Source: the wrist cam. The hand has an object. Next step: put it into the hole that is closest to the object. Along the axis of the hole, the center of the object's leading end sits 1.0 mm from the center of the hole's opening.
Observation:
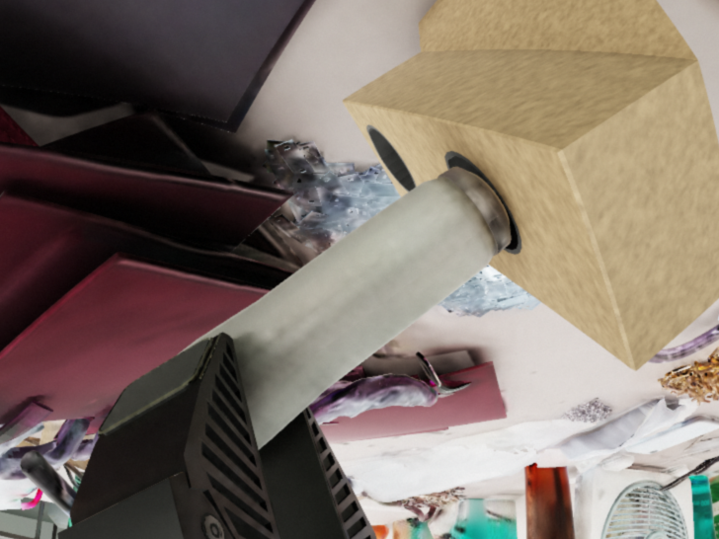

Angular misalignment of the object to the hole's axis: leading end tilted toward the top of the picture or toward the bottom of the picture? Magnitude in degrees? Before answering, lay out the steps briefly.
Leading end at (488, 200)
50 mm back along its center line: (320, 323)
If it were straight, that would be at (318, 320)
The difference has a component of 3.3 px toward the bottom of the picture
At about 4.25 px/mm, that's 3.3 / 4.25 = 0.8 mm
Its back end leans asin(0.8 / 50) = 1° that way, so its leading end points toward the top of the picture
So: 1° up
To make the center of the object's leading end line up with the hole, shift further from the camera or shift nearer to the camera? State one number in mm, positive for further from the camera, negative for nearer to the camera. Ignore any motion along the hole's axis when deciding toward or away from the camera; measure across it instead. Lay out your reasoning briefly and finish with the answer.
Leading end at (488, 200), hole at (482, 203)
Gap along the axis ≈ 1.0 mm
Pushed straight in, it lands at (491, 198)
Its miss has a component of 10.5 px nearer to the camera
Scale that way ≈ 1.18 px/mm
Offset = 10.5 / 1.18 = 8.9 mm
So: +8.9
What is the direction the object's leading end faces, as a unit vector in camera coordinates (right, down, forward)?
[0.80, -0.60, -0.01]
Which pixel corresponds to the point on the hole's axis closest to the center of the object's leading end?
(478, 205)
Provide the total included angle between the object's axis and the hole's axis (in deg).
1
